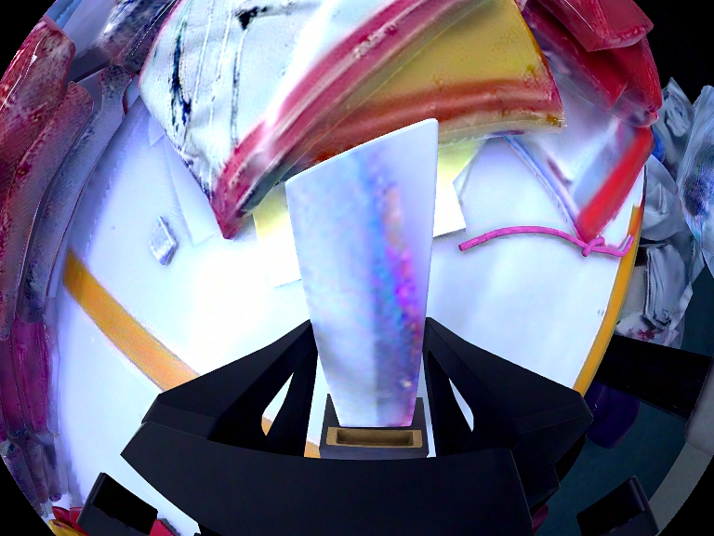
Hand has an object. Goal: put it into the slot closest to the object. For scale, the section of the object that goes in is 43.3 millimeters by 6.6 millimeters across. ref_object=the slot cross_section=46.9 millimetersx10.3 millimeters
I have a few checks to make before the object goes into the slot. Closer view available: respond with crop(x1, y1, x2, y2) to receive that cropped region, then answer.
crop(190, 90, 620, 520)
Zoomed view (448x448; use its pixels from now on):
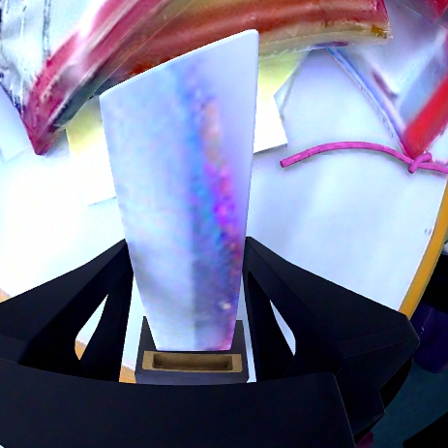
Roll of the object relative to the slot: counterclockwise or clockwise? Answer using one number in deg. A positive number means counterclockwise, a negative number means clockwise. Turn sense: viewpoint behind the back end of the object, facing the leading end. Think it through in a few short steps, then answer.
Across its leading end, its midline runs from (156, 346) to (230, 345)
Matched to the slot, that would run from (156, 346) to (230, 345)
So it's rolled about 0°
=> 0
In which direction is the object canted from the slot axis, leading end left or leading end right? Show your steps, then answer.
Leading end at (193, 346)
50 mm back along its center line: (193, 293)
If it were straight, that would be at (202, 293)
The difference has a component of 8.4 px left
At about 2.21 px/mm, that's 8.4 / 2.21 = 3.8 mm
Its back end leans asin(3.8 / 50) = 4° that way, so its leading end points right
=> Right
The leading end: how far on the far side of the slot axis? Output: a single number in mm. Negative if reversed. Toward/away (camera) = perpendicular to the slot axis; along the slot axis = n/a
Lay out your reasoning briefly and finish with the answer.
Leading end at (193, 346), slot at (192, 362)
Gap along the axis ≈ 8.3 mm
Pushed straight in, it lands at (192, 353)
Its miss has a component of 9.5 px to the far side
Scale that way ≈ 1.43 px/mm
Offset = 9.5 / 1.43 = 6.6 mm
=> +6.6
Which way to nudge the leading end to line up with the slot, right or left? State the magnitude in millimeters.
Right, 1.3 mm
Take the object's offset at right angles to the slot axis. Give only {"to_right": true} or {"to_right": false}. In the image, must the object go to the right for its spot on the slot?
{"to_right": true}
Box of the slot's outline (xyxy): [151, 353, 233, 370]
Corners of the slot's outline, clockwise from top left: (153, 353), (231, 355), (233, 370), (151, 368)
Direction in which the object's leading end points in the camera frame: [0.05, 0.88, 0.48]
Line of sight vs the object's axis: 29°
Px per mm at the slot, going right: 1.7
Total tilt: 4°
